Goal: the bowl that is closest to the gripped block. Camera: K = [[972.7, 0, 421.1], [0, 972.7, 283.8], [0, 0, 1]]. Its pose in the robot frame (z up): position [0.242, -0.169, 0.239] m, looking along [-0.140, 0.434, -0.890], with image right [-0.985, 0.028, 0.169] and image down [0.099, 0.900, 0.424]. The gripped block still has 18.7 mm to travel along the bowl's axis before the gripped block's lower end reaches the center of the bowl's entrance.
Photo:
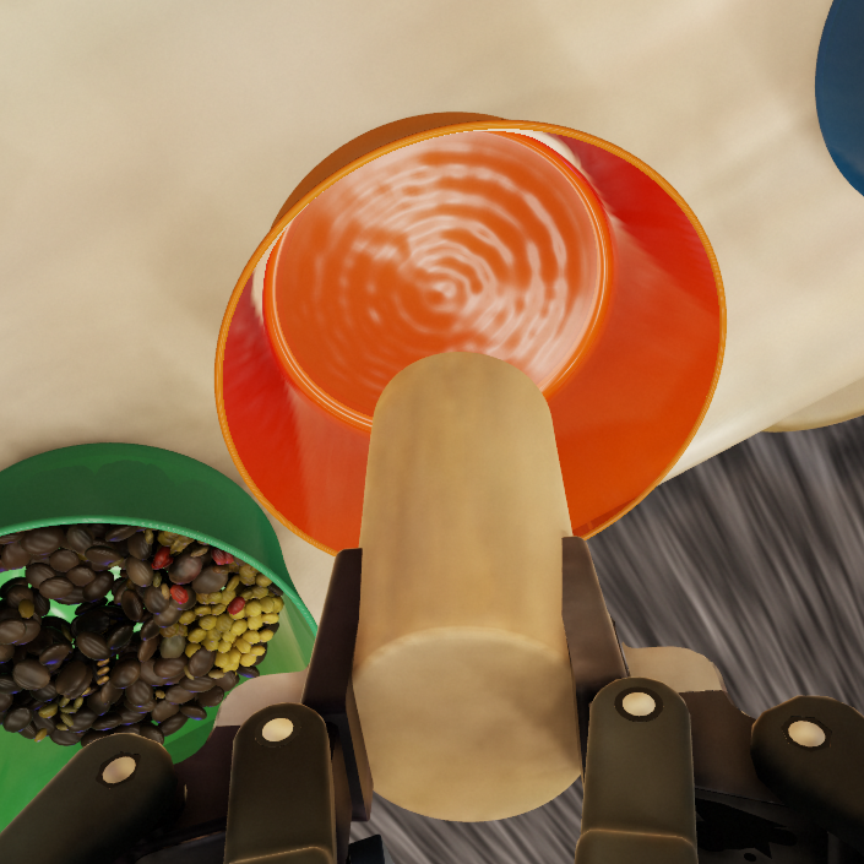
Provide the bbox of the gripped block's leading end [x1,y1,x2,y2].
[373, 350, 551, 499]
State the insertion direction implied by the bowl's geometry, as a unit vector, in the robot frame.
[0.00, 0.00, -1.00]
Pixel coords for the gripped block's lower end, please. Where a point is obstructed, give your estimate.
(462, 427)
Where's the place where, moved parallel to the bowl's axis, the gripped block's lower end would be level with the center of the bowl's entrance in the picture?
(445, 382)
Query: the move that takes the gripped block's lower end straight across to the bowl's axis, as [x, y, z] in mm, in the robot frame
[-8.6, -0.8, 0.0]
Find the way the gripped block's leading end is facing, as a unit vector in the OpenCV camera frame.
[0.05, -0.43, 0.90]
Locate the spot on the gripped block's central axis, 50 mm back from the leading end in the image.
(458, 597)
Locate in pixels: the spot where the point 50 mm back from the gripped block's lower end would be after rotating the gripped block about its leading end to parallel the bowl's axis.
(523, 593)
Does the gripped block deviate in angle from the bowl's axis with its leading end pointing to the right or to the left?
Right
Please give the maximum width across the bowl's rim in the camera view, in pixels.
507 px
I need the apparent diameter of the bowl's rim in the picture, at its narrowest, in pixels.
428 px
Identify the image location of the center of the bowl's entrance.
(481, 375)
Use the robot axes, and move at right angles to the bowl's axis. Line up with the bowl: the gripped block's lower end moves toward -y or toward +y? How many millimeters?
-y, 0.8 mm
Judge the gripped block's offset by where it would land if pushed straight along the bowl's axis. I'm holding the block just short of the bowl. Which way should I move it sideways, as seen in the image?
Right.
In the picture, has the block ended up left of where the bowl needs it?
Yes
